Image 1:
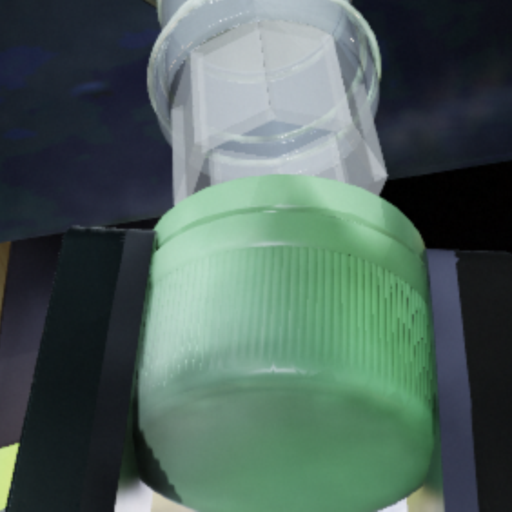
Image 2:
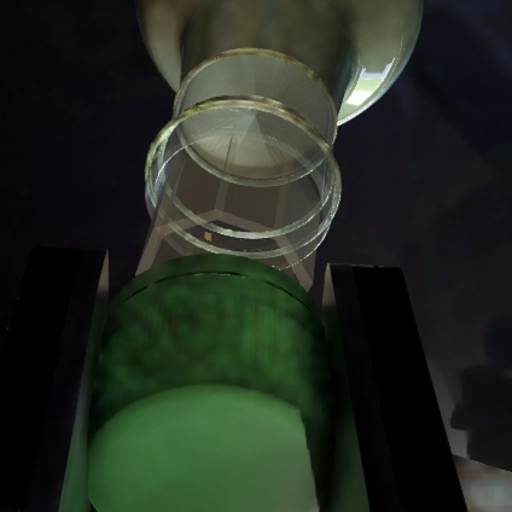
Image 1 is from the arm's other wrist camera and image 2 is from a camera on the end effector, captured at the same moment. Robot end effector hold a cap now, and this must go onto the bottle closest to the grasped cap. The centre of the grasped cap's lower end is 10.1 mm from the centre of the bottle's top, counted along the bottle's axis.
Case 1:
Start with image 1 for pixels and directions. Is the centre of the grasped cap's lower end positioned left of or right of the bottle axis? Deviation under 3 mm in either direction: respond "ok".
ok
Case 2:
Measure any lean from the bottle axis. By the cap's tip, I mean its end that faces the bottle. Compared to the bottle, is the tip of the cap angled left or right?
Right.
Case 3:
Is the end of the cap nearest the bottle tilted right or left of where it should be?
right
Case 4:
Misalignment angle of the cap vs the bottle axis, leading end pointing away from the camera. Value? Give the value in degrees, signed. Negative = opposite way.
-7
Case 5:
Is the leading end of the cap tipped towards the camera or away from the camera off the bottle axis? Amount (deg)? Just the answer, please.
towards, 7°
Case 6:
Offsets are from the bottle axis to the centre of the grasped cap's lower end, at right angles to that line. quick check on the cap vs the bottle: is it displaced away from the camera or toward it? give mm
toward the camera, 0.6 mm
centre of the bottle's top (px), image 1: (281, 190)
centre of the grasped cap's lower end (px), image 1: (286, 263)
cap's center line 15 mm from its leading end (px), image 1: (282, 418)
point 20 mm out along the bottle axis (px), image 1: (304, 356)
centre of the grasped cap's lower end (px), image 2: (214, 347)
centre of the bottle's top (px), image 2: (222, 279)
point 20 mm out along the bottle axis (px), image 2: (195, 414)
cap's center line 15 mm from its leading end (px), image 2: (211, 448)
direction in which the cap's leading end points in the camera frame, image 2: [0.03, -0.49, 0.87]
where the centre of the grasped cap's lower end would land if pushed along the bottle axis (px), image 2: (226, 283)
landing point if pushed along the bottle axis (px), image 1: (276, 186)
